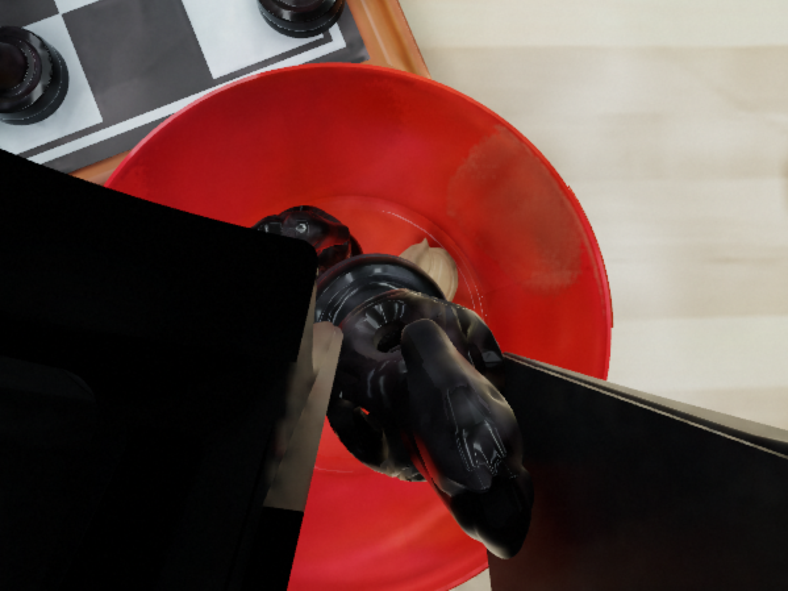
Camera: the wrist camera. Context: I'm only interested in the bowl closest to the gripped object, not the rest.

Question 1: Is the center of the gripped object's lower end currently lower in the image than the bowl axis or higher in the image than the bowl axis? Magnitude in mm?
Lower, 0.4 mm

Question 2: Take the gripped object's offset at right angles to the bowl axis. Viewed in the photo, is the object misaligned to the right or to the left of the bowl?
Right

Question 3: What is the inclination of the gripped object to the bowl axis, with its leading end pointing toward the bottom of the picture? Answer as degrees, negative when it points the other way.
-10

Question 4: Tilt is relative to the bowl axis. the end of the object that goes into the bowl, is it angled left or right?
left

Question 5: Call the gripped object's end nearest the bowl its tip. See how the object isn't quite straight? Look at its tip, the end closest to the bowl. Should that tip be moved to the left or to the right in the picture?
Right

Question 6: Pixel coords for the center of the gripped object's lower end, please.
[375, 328]

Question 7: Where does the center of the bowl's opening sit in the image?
[339, 328]

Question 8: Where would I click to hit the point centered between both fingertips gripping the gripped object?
[404, 361]

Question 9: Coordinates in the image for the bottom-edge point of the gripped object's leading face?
[373, 403]

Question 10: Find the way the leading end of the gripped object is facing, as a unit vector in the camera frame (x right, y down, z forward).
[-0.17, -0.08, 0.98]

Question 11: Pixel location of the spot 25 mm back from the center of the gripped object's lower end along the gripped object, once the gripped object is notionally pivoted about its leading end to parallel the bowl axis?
[375, 327]

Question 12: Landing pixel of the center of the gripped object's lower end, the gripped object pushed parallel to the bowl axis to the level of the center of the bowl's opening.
[375, 330]

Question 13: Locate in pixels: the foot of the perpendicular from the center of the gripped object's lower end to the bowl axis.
[332, 326]
